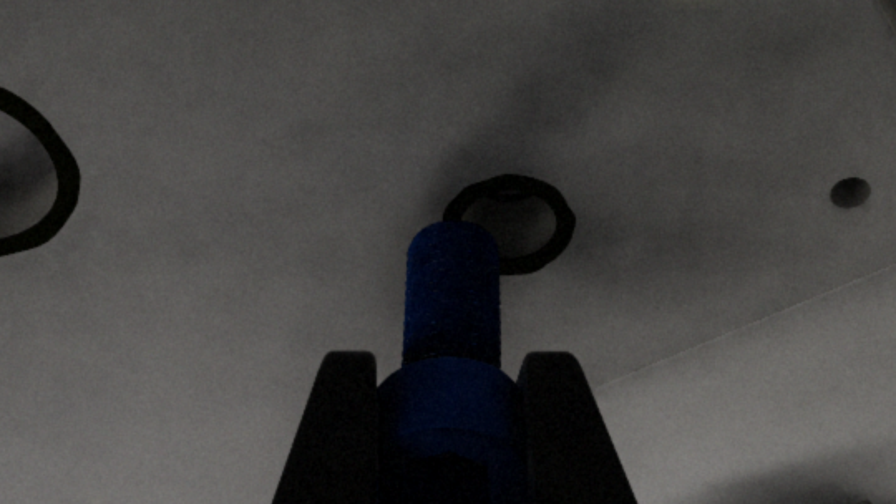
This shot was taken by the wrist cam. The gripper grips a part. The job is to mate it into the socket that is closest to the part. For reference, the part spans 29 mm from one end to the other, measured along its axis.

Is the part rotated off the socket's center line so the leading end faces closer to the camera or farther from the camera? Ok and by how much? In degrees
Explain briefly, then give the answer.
If it were straight, the part would be seen about 43° from end-on
It's seen about 40° from end-on
Its rear end leans 43 - 40 = 3° closer to the camera, so its leading end points farther from the camera
=> 3° farther
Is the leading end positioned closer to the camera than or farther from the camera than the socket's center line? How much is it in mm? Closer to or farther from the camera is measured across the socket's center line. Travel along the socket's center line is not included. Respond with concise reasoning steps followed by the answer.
Leading end at [453, 250], socket at [508, 226]
Gap along the axis ≈ 4.5 mm
Pushed straight in, it lands at [454, 217]
Its miss has a component of 8.8 px closer to the camera
Scale that way ≈ 7.97 px/mm
Offset = 8.8 / 7.97 = 1.1 mm
=> 1.1 mm closer
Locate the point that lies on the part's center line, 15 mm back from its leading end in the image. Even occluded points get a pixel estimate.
[450, 364]
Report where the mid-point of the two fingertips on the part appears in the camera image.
[432, 368]
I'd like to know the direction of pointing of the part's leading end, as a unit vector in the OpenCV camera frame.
[-0.06, -0.66, 0.75]
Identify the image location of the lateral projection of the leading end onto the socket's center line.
[508, 259]
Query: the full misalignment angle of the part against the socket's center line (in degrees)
4
